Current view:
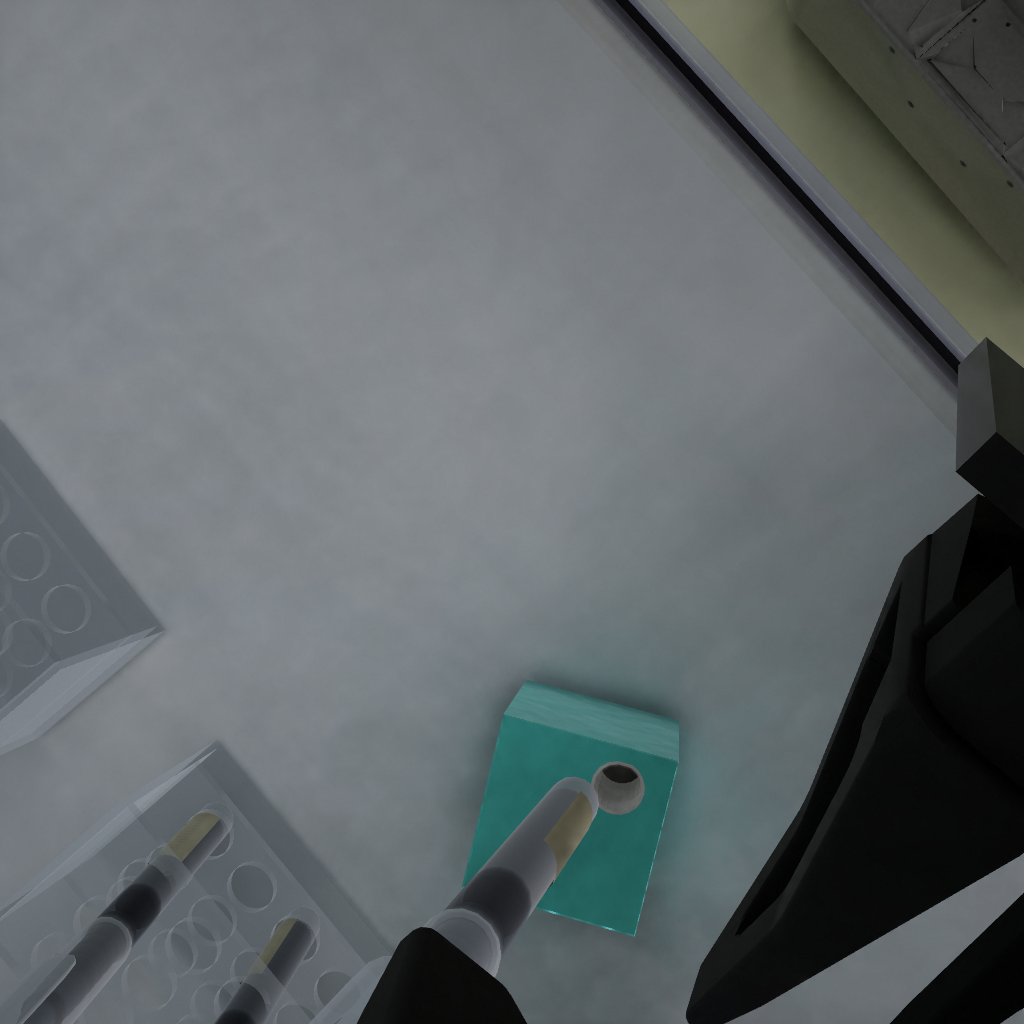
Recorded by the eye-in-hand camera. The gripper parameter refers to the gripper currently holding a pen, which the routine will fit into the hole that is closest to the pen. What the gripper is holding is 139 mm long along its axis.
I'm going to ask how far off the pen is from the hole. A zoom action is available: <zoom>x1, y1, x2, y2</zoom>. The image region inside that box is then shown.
<zoom>510, 640, 790, 920</zoom>
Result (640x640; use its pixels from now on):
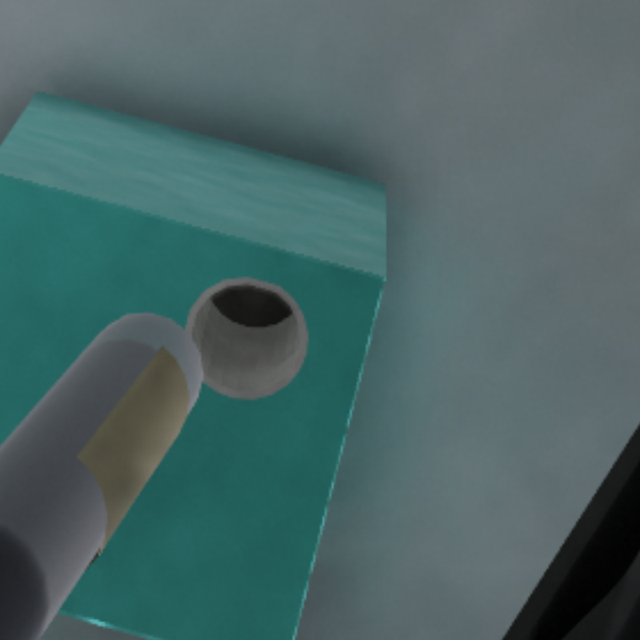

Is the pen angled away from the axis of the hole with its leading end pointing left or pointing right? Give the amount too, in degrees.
6° right

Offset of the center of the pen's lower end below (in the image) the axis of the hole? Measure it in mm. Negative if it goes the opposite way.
-8.6

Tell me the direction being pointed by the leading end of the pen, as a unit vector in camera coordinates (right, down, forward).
[0.23, -0.01, 0.97]

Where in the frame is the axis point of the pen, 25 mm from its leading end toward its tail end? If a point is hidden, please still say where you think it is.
(91, 441)

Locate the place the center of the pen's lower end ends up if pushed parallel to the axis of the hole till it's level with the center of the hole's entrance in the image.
(185, 248)

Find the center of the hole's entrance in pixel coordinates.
(244, 337)

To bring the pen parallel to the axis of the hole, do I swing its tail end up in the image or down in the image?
down

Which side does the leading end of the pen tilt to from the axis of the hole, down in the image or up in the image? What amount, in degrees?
2° down

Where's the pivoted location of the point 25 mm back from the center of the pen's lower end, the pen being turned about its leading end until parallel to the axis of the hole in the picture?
(124, 454)

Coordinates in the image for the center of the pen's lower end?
(151, 362)

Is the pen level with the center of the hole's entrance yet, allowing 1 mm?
no

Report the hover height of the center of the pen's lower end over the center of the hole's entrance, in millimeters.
40.2

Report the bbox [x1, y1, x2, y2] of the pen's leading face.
[99, 309, 204, 415]

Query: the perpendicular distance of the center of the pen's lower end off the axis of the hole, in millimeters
10.4
